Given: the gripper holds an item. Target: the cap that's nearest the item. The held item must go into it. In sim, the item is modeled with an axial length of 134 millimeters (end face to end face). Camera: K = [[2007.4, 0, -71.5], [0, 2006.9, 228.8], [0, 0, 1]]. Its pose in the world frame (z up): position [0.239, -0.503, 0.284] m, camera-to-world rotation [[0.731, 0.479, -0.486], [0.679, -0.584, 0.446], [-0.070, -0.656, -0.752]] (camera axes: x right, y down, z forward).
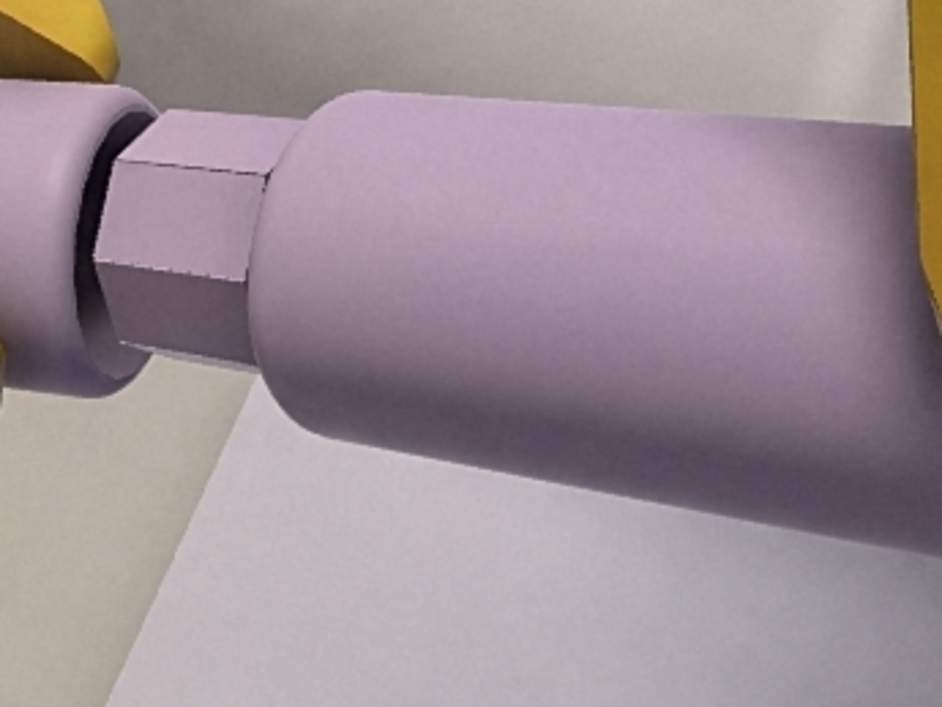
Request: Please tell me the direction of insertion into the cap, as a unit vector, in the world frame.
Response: [-0.91, -0.33, -0.25]
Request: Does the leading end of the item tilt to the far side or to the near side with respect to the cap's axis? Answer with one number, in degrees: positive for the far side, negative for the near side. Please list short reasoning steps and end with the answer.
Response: If it were straight, the item would be seen about 68° from end-on
It's seen about 55° from end-on
Its rear end leans 68 - 55 = 13° to the near side, so its leading end points to the far side
Answer: 13
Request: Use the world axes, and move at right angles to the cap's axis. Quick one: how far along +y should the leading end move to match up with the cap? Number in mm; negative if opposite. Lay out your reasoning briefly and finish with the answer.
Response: Move toward the bottom of the picture ≈ 0.9 mm, along [0.41, -0.64, -0.65]
Move to the far side ≈ 2.0 mm, along [-0.06, 0.69, -0.72]
y: 0.9 × -0.64 + 2.0 × 0.69 = 0.8 mm
Answer: 0.8
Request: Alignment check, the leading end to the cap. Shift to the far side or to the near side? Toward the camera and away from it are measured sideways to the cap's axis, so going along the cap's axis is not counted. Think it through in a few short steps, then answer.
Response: Leading end at (170, 235), cap at (130, 244)
Gap along the axis ≈ 3.7 mm
Pushed straight in, it lands at (119, 230)
Its miss has a component of 11.9 px to the near side
Scale that way ≈ 5.86 px/mm
Offset = 11.9 / 5.86 = 2.0 mm
Answer: Far side
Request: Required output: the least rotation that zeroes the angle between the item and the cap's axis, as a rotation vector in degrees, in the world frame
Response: [-5, 7, 10]
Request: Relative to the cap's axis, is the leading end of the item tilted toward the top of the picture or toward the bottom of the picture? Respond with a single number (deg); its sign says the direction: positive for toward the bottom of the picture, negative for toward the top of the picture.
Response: -2
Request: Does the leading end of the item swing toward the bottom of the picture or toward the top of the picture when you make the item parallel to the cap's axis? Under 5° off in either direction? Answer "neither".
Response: neither
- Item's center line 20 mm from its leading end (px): (445, 270)
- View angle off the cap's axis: 67°
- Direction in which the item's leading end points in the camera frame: [-0.74, -0.10, 0.66]
